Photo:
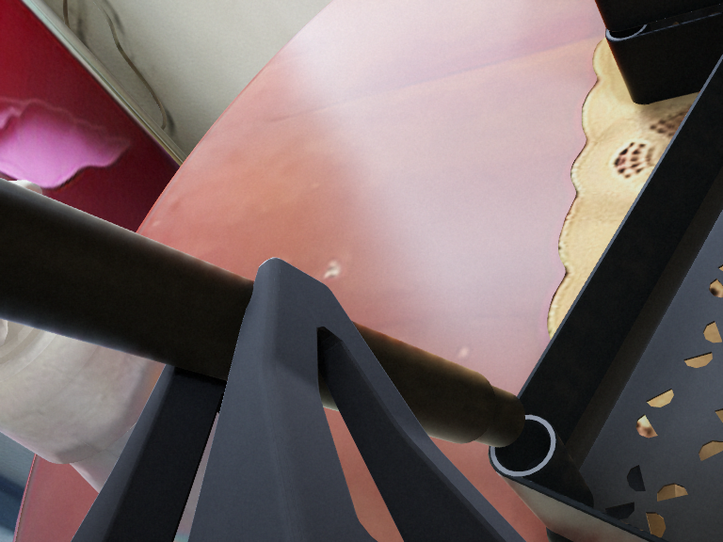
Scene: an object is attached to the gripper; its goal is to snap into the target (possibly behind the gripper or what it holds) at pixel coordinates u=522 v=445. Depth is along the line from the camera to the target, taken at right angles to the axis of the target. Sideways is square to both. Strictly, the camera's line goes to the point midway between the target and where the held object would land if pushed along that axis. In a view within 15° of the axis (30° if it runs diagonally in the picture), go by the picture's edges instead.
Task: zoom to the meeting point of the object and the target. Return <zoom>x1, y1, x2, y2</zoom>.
<zoom>400, 302, 640, 542</zoom>
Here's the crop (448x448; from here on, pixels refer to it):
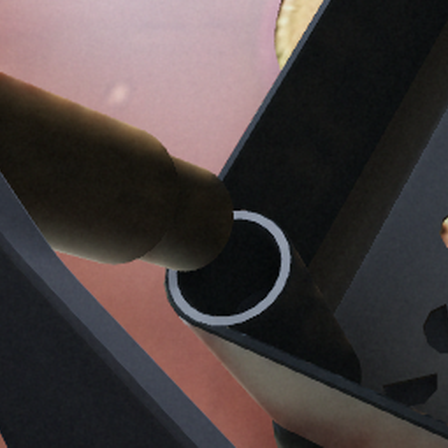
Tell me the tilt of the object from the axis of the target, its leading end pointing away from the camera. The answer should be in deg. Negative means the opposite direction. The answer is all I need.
+12
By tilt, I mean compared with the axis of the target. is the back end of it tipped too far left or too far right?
left
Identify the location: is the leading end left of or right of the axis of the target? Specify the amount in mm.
left, 0.5 mm
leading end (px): (188, 218)
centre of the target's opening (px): (228, 267)
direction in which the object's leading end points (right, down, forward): [0.61, 0.30, 0.73]
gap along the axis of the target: 13.4 mm
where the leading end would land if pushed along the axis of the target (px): (224, 268)
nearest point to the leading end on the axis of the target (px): (191, 216)
